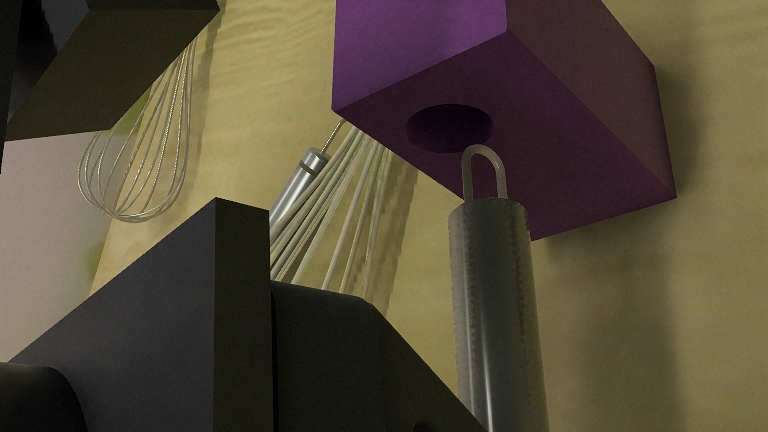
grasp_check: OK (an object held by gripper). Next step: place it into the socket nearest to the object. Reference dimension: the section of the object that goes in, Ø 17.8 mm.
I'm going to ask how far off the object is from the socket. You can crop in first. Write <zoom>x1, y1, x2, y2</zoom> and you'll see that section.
<zoom>340, 100, 650, 410</zoom>
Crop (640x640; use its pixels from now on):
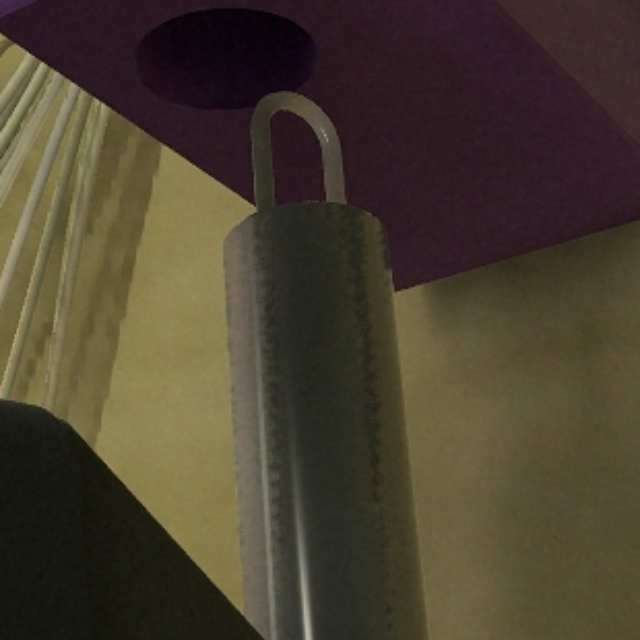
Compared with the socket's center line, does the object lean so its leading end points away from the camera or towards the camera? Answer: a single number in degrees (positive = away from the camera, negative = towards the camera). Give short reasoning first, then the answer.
If it were straight, the object would be seen about 58° from end-on
It's seen about 58° from end-on
Its tail end leans 58 - 58 = 0°
Final answer: 0
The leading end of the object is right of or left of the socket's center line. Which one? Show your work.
Leading end at [292, 94], socket at [225, 61]
Gap along the axis ≈ 2.6 mm
Pushed straight in, it lands at [291, 74]
Its miss has a component of 66.0 px right
Scale that way ≈ 8.89 px/mm
Offset = 66.0 / 8.89 = 7.4 mm
Final answer: right
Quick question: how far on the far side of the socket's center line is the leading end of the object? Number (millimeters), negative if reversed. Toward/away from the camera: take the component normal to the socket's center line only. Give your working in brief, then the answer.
Leading end at [292, 94], socket at [225, 61]
Gap along the axis ≈ 2.6 mm
Pushed straight in, it lands at [291, 74]
Its miss has a component of 17.0 px away from the camera
Scale that way ≈ 4.82 px/mm
Offset = 17.0 / 4.82 = 3.5 mm
Final answer: +3.5
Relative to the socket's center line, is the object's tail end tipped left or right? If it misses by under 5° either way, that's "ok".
ok
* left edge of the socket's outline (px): [132, 66]
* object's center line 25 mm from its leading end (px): [308, 293]
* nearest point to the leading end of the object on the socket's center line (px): [225, 81]
